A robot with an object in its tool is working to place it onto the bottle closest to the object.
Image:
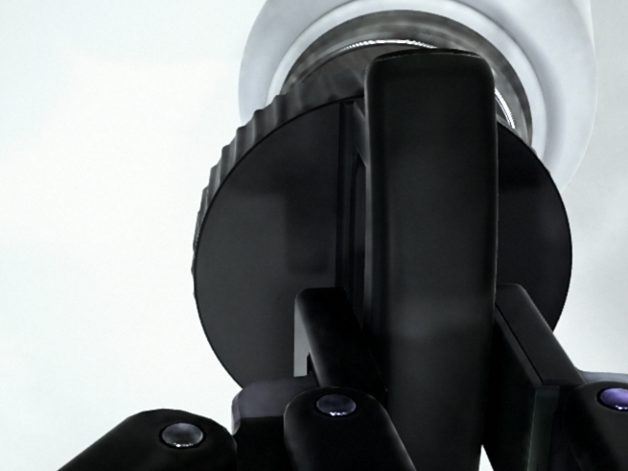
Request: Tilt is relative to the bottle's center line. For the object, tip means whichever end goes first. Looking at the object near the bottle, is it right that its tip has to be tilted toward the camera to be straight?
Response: Yes
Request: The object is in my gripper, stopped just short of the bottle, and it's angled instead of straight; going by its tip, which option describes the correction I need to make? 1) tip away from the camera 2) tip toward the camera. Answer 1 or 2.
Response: 2
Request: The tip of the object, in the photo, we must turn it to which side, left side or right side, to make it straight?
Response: right
